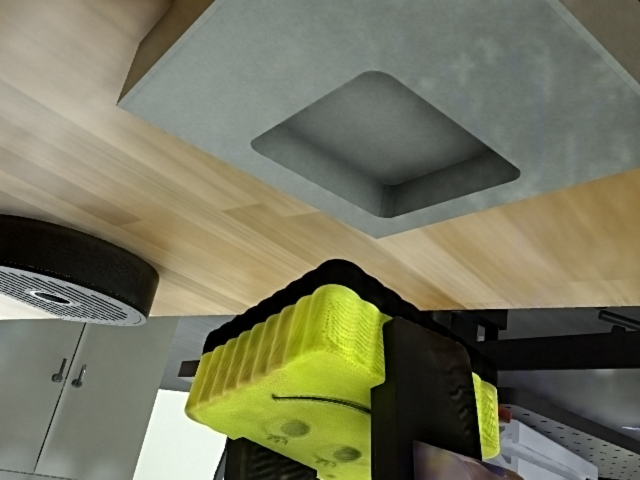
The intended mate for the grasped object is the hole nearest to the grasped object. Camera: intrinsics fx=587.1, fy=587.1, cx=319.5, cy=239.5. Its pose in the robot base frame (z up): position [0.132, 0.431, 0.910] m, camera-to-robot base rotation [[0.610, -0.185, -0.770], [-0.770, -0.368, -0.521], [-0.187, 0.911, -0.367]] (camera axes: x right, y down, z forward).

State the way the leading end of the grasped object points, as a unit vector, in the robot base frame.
[-0.27, -0.19, -0.94]

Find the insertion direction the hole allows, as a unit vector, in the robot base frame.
[0.00, 0.00, -1.00]

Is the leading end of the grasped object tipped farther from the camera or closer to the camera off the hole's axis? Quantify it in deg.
Farther, 19 degrees

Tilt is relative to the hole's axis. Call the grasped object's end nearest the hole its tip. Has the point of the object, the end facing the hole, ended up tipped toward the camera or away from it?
Away from it

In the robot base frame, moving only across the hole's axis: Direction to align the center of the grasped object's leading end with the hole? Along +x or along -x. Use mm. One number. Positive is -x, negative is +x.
+1

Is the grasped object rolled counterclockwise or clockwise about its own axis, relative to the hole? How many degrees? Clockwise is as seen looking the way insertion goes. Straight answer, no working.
Counterclockwise, 1 degree

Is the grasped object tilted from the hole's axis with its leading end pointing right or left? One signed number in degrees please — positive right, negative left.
-1

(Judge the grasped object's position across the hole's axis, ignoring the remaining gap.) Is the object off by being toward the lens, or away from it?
Toward the lens, 1 mm.

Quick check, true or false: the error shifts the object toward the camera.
True

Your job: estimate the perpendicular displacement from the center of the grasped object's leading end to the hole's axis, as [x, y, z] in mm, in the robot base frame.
[-0.7, -0.5, 0.0]
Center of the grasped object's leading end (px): x=347, y=351
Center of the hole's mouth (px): x=380, y=159
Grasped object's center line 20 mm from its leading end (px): x=335, y=432
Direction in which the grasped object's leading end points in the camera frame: [0.16, -0.74, 0.65]
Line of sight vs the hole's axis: 60 degrees
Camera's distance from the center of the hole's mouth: 16.0 cm
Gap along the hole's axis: 53 mm
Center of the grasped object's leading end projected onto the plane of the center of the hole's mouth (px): x=380, y=158
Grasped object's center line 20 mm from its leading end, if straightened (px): x=332, y=439
